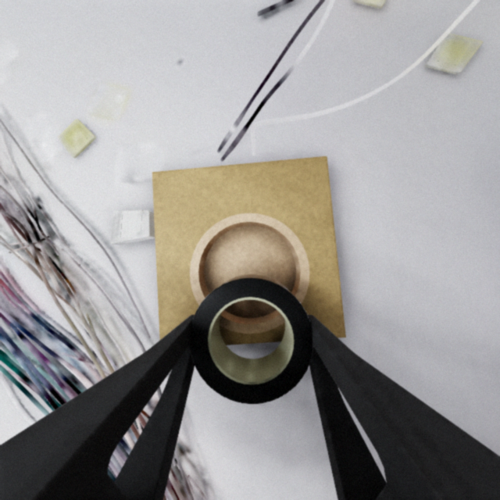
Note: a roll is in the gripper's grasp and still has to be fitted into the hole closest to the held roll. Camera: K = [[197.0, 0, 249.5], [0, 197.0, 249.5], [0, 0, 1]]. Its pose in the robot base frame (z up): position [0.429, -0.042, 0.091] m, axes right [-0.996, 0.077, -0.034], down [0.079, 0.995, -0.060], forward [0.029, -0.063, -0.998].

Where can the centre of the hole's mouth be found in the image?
(249, 272)
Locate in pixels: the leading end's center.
(252, 325)
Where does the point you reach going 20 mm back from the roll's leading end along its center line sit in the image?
(250, 339)
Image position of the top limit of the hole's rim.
(249, 221)
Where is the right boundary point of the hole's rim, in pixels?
(300, 272)
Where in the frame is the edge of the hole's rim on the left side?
(198, 272)
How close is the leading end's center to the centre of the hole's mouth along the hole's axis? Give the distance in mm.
Can't tell exactly when looking along the axis: probably 1 to 14 mm. A look from the side would help.
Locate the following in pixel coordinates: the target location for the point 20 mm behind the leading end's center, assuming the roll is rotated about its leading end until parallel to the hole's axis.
(251, 338)
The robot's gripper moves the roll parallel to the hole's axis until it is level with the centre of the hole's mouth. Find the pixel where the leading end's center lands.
(252, 323)
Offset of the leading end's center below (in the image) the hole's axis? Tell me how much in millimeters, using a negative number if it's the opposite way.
+29.5
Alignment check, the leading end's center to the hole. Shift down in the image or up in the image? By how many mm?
up, 29.5 mm
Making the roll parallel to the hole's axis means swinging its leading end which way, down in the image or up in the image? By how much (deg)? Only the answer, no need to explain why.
down, 1°
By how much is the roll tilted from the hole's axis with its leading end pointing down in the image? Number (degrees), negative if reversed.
-1
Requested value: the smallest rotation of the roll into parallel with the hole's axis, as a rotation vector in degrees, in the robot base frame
[1, -1, 0]
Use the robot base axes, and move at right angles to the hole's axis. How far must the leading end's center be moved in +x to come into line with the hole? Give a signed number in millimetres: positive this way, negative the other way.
-0.5
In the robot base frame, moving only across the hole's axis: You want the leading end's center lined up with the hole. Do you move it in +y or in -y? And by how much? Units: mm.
-y, 29.5 mm
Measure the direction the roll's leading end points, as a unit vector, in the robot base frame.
[-0.01, -0.02, -1.00]
